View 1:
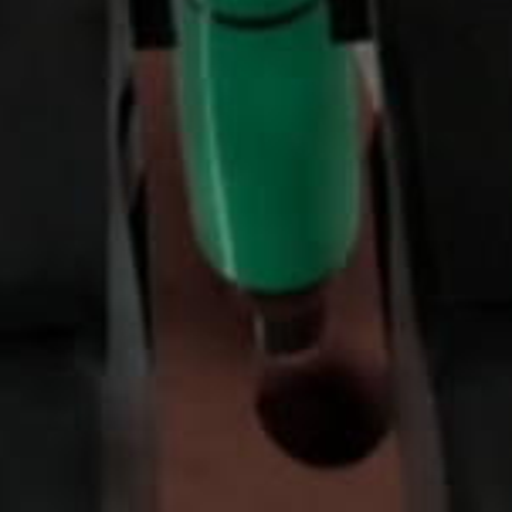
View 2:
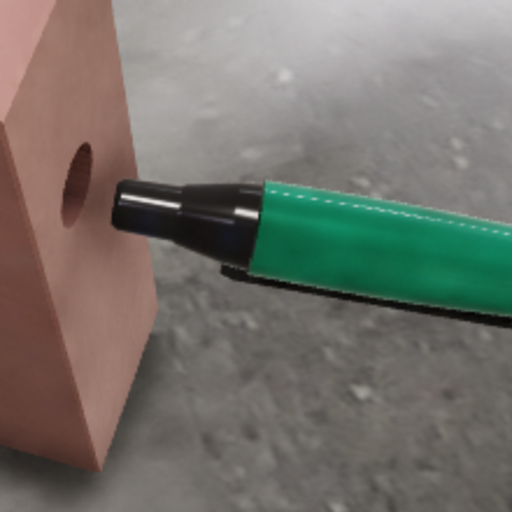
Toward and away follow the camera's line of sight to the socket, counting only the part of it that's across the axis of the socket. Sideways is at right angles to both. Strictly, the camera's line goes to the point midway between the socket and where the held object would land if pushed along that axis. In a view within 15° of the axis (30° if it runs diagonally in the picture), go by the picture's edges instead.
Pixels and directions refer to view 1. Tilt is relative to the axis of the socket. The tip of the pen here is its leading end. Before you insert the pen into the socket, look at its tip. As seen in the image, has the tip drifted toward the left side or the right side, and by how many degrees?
The right side, 12 degrees
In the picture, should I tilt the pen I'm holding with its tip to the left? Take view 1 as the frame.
Yes
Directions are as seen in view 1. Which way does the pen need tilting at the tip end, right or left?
Left
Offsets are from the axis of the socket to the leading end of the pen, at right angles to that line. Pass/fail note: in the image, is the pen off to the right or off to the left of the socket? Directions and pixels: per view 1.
Off to the left
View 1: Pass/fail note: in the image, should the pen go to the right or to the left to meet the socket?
To the right
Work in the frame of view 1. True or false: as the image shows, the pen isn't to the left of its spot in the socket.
False
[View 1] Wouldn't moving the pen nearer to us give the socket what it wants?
Yes
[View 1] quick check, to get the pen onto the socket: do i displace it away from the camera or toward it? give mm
toward the camera, 2.6 mm
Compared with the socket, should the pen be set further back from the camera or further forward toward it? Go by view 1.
Further forward
